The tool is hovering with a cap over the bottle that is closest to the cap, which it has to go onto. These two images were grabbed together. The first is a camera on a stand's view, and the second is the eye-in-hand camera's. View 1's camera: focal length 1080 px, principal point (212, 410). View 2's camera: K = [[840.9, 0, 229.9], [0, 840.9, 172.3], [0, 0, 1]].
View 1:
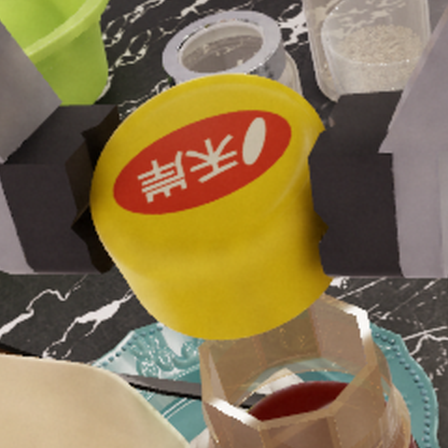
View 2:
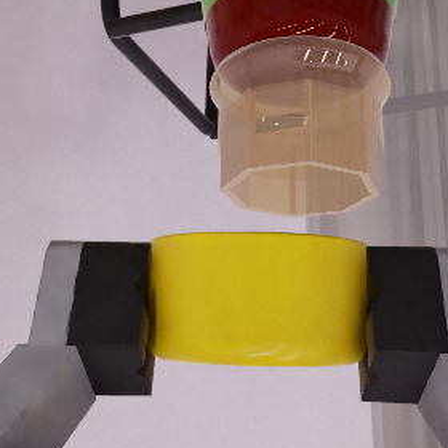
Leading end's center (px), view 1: (238, 241)
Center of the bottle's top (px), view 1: (285, 355)
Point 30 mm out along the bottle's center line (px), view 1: (238, 186)
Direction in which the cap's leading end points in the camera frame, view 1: [0.28, 0.44, 0.85]
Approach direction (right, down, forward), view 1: [0.23, 0.61, 0.76]
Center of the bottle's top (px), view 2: (300, 191)
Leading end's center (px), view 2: (258, 242)
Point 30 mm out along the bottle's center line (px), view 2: (301, 382)
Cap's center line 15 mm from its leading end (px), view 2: (256, 348)
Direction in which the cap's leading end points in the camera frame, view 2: [0.02, -0.98, 0.18]
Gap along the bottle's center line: 11.7 mm
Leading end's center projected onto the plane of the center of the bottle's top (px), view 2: (259, 167)
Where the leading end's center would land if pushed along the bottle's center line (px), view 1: (255, 300)

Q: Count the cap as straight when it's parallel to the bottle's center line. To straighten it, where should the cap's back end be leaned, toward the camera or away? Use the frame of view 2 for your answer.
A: It should be leaned toward the camera.

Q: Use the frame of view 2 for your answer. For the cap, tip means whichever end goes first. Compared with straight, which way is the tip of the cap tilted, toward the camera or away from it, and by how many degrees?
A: Toward the camera, 12°

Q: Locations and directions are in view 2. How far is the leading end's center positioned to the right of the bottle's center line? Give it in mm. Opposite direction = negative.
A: -6.3

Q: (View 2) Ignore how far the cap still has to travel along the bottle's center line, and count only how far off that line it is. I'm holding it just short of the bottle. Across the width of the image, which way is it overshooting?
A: To the left.

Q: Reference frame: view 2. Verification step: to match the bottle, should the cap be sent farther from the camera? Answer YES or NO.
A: YES

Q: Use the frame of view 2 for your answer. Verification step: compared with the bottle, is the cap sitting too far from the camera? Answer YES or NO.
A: NO

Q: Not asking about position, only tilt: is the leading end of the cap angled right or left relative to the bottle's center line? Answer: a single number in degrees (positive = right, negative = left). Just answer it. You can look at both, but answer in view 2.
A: 1
